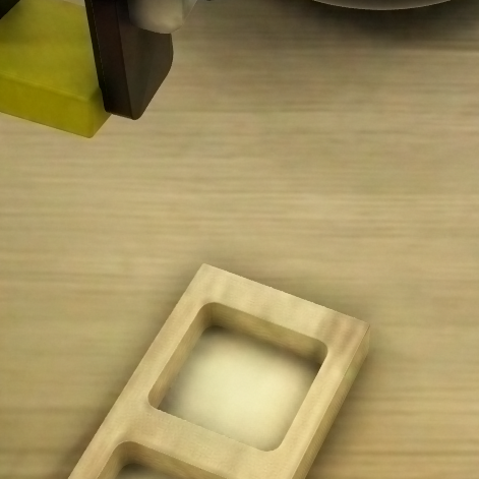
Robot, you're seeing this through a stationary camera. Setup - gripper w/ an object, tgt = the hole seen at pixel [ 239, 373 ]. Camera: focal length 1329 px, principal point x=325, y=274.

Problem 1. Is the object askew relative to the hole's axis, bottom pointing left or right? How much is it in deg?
Left, 5°

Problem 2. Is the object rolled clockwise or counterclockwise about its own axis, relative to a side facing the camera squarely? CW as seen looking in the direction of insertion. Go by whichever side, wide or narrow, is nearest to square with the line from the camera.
Clockwise

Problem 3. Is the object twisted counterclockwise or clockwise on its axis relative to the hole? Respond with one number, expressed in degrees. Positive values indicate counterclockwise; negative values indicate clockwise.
3

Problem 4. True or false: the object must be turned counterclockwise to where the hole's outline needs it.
False

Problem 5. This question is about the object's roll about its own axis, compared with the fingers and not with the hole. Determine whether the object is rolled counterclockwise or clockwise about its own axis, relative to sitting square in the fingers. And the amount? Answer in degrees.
Counterclockwise, 2°

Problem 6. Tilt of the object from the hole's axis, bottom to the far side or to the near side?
Near side

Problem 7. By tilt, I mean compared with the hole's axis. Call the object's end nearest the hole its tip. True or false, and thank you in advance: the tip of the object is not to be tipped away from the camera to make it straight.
False

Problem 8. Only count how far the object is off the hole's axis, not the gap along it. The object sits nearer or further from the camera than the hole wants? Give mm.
Further, 17 mm.

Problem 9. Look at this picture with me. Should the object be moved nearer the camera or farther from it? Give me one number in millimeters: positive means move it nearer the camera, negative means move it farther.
+17 mm
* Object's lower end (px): x=60, y=83
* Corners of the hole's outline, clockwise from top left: x=206, y=298, x=332, y=345, x=274, y=455, x=142, y=403
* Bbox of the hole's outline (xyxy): [142, 298, 332, 455]
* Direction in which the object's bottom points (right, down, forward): [-0.09, 0.73, 0.68]
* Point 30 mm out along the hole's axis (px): x=235, y=310
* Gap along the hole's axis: 101 mm
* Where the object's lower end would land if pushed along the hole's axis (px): x=109, y=341
